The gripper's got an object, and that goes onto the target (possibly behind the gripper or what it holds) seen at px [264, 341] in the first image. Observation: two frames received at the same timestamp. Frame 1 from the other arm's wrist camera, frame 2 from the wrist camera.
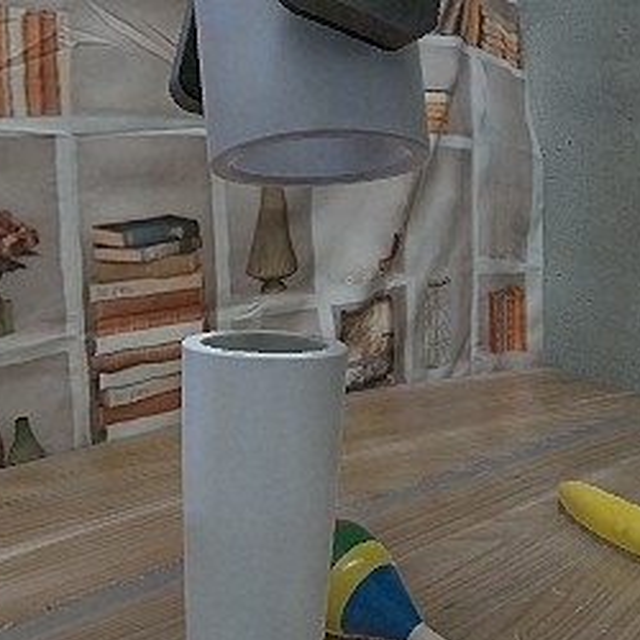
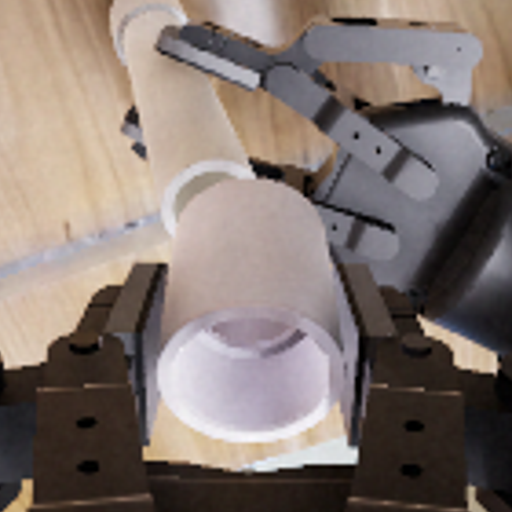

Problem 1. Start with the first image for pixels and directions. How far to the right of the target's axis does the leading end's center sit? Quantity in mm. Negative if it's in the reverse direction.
8

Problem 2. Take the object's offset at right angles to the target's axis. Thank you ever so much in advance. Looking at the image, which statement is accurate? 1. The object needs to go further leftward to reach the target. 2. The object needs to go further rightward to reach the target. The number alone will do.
1

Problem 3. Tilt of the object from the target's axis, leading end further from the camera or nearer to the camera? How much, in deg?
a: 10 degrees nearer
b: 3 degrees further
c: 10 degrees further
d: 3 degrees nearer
a

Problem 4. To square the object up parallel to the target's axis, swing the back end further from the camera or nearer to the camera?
Nearer
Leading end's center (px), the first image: (320, 163)
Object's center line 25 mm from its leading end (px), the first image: (306, 26)
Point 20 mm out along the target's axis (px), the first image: (267, 219)
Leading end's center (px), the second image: (249, 243)
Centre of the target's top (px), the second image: (212, 207)
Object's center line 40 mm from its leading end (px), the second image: (250, 366)
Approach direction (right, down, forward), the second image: [-0.16, -0.59, 0.79]
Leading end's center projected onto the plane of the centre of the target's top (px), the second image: (226, 181)
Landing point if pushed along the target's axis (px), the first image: (313, 342)
